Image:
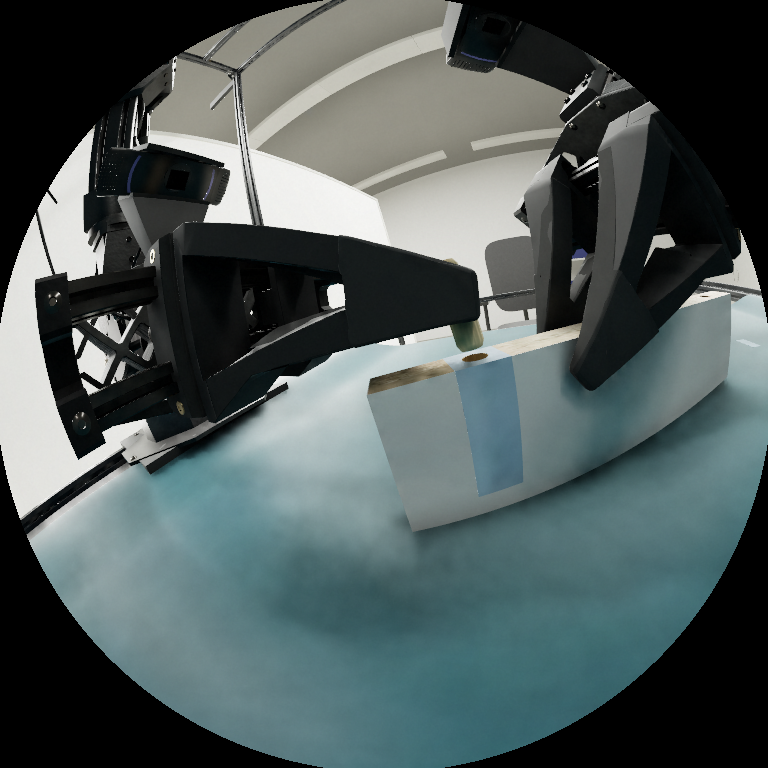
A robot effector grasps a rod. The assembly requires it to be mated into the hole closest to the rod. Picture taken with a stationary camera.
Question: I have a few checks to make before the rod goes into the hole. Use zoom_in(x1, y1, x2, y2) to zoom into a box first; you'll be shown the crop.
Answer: zoom_in(420, 300, 520, 400)
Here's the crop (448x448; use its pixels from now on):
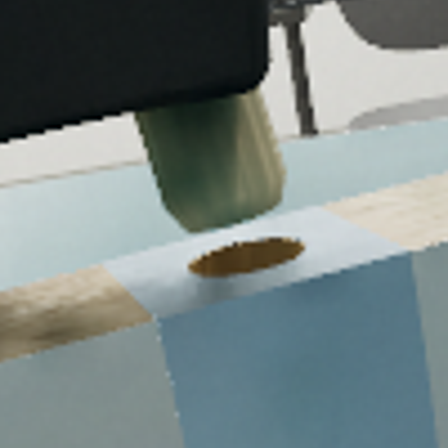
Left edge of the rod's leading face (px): [172, 232]
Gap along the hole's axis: 3.8 mm
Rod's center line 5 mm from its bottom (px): [208, 137]
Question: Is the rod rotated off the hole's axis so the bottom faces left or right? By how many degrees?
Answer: Right, 6 degrees
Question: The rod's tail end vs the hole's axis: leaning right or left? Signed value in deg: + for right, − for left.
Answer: -6
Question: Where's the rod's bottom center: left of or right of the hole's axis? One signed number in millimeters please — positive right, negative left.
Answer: -0.4
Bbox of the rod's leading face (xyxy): [172, 192, 293, 237]
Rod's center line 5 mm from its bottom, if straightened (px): [217, 135]
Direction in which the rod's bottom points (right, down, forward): [0.36, 0.91, 0.22]
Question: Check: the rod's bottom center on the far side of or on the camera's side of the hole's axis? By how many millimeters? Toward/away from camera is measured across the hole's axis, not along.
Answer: Camera's side, 3.8 mm
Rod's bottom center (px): [232, 214]
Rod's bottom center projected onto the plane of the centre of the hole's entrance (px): [243, 273]
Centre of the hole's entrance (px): [246, 257]
